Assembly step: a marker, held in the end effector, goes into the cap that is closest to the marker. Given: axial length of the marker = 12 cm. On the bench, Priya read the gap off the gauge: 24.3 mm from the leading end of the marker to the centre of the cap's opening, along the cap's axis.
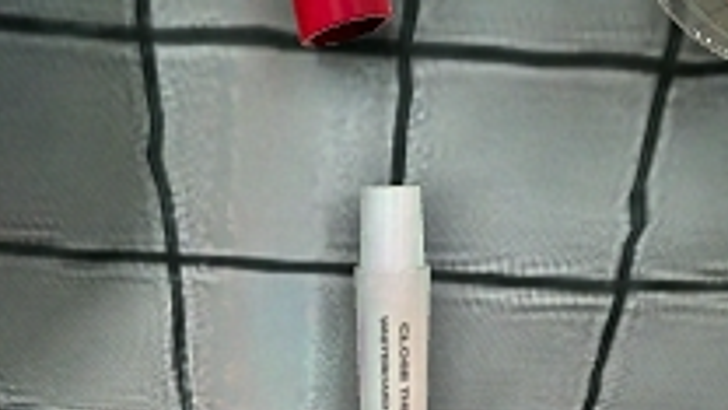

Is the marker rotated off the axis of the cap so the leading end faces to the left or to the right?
Right
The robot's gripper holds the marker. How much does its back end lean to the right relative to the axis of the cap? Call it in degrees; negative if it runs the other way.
-12
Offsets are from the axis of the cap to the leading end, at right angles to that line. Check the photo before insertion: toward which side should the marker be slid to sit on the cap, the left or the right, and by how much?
The left, 2 mm
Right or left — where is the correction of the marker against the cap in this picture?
Left
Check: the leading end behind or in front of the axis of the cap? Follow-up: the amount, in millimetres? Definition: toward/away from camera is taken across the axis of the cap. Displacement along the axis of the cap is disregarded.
Unclear from this view: probably between 10 mm in front and 3 mm behind. I'd look again from closer, or from another side.
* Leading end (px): (391, 186)
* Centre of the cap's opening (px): (346, 31)
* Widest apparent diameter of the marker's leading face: 59 px
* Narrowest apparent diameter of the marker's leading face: 2 px
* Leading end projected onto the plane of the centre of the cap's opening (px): (359, 28)
